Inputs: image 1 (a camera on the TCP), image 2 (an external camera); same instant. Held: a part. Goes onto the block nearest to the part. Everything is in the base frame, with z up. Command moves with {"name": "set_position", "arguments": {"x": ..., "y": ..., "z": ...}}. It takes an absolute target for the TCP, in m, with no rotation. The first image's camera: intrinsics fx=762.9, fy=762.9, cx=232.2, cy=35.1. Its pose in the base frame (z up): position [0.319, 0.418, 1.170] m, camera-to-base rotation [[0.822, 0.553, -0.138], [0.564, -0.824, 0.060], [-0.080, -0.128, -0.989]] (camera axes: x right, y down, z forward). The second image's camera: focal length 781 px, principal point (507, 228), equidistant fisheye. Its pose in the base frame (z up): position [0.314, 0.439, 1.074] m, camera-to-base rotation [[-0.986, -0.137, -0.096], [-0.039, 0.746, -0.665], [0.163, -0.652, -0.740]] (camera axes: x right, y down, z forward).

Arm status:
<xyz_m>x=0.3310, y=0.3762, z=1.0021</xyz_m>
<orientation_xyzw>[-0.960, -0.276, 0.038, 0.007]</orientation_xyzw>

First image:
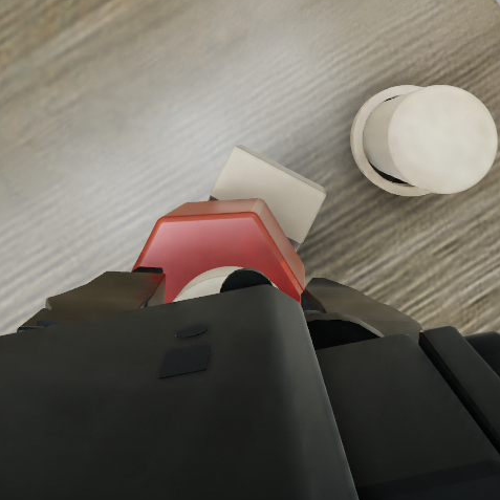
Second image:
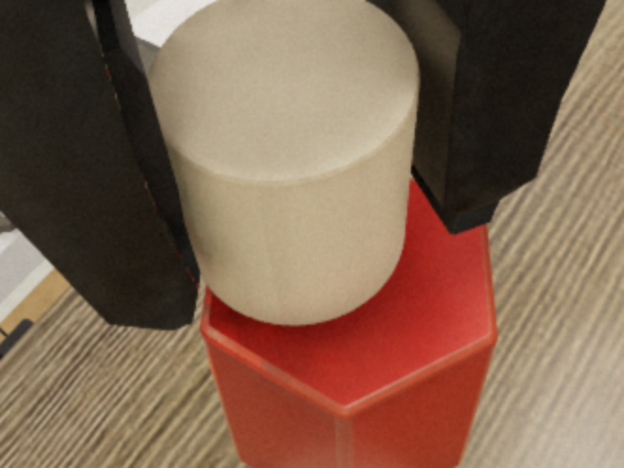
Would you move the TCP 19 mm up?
{"name": "set_position", "arguments": {"x": 0.3310, "y": 0.3762, "z": 1.0211}}
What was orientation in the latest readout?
[-0.960, -0.276, 0.038, 0.007]
